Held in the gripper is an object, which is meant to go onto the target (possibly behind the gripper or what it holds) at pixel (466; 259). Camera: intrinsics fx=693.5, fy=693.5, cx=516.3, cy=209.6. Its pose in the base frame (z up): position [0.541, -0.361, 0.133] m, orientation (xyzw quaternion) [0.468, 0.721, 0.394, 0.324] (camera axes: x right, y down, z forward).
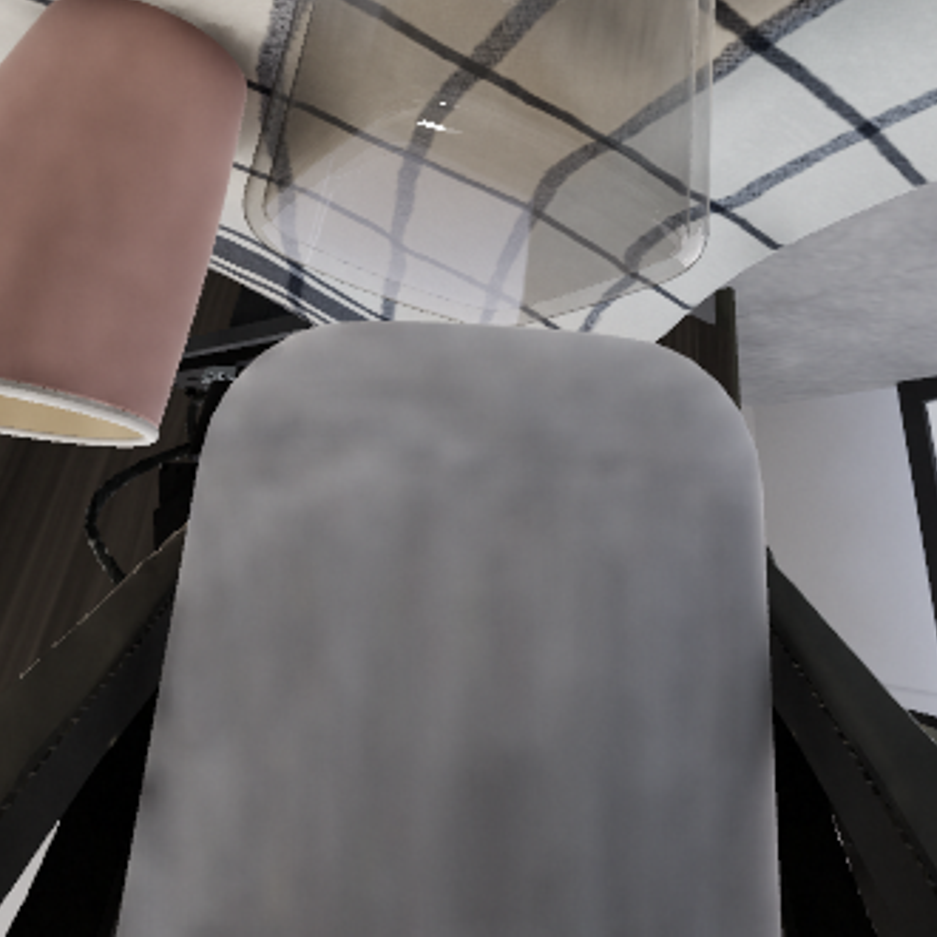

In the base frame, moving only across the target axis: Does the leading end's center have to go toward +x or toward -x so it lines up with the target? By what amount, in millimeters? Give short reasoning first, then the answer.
Move to the right ≈ -4.9 mm, along [-0.26, 0.97, 0.00]
Move further from the camera ≈ 5.4 mm, along [0.97, 0.26, 0.00]
x: -4.9 × -0.26 + 5.4 × 0.97 = 6.5 mm
Answer: 6.5 mm +x
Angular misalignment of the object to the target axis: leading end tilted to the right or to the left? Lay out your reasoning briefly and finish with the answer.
Leading end at (492, 331)
50 mm back along its center line: (464, 769)
If it were straight, that would be at (433, 826)
The difference has a component of 30.2 px to the right
At about 9.42 px/mm, that's 30.2 / 9.42 = 3.2 mm
Its tail end leans asin(3.2 / 50) = 4° that way, so its leading end points to the left
Answer: Left
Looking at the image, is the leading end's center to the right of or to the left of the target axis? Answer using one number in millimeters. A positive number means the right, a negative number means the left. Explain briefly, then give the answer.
Leading end at (492, 331), target at (466, 259)
Gap along the axis ≈ 12.1 mm
Pushed straight on, it lands at (503, 248)
Its miss has a component of 34.4 px to the right
Scale that way ≈ 7.01 px/mm
Offset = 34.4 / 7.01 = 4.9 mm
Answer: 4.9
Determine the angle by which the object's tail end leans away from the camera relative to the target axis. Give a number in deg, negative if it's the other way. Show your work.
If it were straight, the object would be seen about 71° from end-on
It's seen about 88° from end-on
Its tail end leans 88 - 71 = 17° further from the camera, so its leading end points nearer to the camera
Answer: 17
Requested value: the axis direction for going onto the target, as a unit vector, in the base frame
[0.00, 0.00, -1.00]
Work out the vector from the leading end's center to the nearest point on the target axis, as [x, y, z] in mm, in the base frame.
[6.5, -3.3, 0.0]
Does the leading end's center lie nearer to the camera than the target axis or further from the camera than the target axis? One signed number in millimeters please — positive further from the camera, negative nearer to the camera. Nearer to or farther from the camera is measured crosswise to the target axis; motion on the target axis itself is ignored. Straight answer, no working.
-5.4
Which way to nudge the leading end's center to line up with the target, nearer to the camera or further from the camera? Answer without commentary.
Further
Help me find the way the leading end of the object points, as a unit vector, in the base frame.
[-0.25, -0.13, -0.96]
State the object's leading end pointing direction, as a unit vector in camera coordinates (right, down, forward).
[0.06, -0.97, 0.21]
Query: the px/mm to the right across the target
6.9
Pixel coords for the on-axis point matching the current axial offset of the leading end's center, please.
(455, 339)
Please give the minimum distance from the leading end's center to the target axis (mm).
7.3
